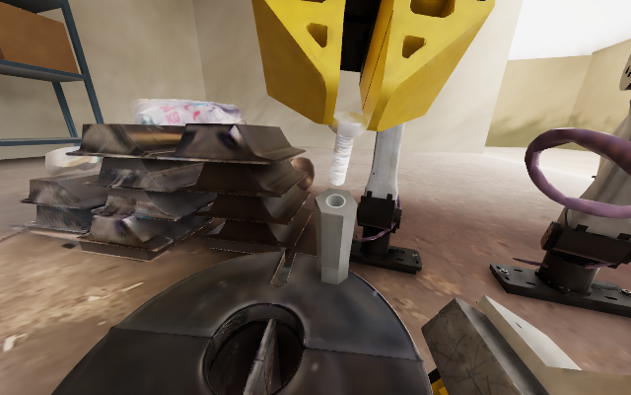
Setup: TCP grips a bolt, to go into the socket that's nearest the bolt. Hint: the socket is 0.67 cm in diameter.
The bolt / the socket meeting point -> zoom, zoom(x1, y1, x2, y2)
zoom(270, 100, 390, 220)
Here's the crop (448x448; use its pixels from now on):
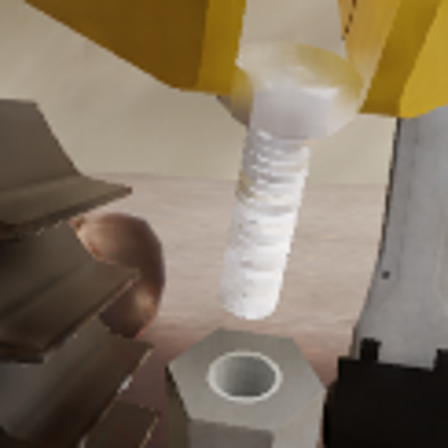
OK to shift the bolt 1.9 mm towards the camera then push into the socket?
No. Swing the bolt's tail end 6.7° left, pivoting on its leading end. Then make that move, and push it straight in.
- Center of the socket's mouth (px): [244, 375]
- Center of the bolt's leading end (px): [246, 303]
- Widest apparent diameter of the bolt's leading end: 59 px
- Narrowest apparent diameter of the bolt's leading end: 35 px
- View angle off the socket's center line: 46.9°
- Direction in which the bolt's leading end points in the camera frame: [-0.09, 0.74, 0.67]
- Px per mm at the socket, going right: 9.5
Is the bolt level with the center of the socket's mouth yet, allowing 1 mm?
No
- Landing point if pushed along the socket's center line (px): [243, 363]
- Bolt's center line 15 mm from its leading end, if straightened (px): [253, 166]
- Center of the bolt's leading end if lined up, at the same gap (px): [247, 315]
